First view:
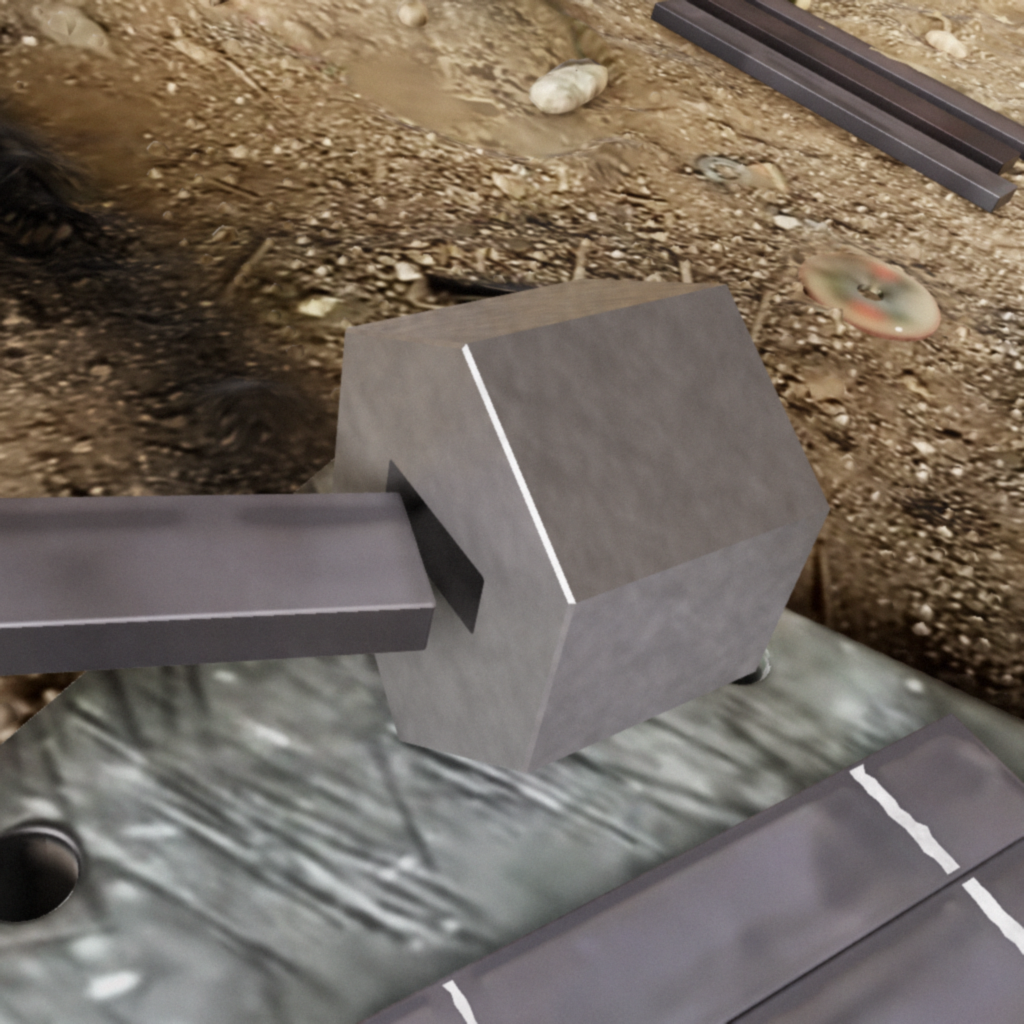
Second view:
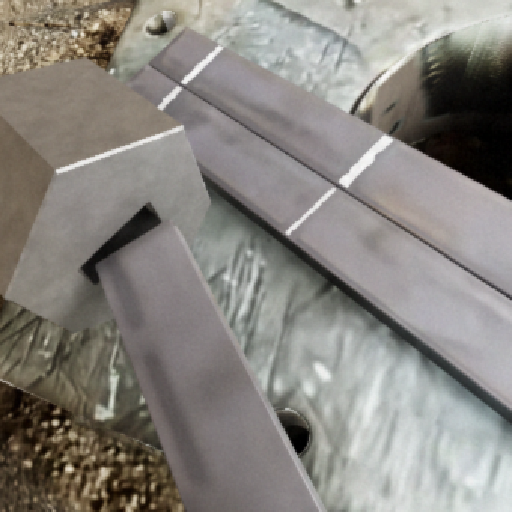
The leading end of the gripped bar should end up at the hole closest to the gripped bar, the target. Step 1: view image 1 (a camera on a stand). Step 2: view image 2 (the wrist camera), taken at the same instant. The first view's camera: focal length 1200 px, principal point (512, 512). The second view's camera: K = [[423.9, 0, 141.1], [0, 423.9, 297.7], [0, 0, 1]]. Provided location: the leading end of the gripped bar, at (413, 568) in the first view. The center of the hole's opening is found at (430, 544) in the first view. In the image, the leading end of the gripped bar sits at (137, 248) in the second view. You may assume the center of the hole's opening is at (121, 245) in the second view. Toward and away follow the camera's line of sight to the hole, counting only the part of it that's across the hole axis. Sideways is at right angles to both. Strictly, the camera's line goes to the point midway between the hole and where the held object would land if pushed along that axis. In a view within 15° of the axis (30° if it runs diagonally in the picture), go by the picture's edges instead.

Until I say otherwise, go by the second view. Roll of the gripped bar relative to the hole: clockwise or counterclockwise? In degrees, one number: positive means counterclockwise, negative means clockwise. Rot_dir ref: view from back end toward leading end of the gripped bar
3
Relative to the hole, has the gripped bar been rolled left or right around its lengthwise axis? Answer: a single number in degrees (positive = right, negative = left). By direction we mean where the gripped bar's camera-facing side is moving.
-3
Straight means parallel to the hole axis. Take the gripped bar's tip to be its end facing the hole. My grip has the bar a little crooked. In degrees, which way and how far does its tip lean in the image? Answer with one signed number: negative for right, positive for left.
-17°
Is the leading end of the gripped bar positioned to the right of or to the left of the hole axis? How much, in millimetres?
2.7 mm right
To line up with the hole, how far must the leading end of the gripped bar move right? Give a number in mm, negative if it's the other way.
-2.7
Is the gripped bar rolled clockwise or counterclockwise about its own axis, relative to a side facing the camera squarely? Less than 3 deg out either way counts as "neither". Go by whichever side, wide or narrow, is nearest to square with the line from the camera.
Counterclockwise
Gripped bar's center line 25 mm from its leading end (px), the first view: (235, 574)
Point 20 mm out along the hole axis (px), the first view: (304, 584)
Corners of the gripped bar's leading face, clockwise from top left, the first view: (400, 490), (437, 604), (427, 652), (392, 537)
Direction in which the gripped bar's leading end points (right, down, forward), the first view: [0.94, -0.02, 0.33]
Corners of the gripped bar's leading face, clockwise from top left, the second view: (93, 264), (169, 217), (181, 232), (109, 276)
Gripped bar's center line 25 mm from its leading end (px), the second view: (170, 322)
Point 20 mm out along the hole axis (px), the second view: (165, 290)
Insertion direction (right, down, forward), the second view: [-0.60, -0.65, 0.47]
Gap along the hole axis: 4.2 mm
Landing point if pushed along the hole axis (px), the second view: (128, 239)
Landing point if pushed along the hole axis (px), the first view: (439, 560)
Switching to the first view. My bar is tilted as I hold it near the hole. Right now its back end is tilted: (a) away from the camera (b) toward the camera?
a
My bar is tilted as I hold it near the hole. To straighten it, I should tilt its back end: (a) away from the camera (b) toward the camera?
b
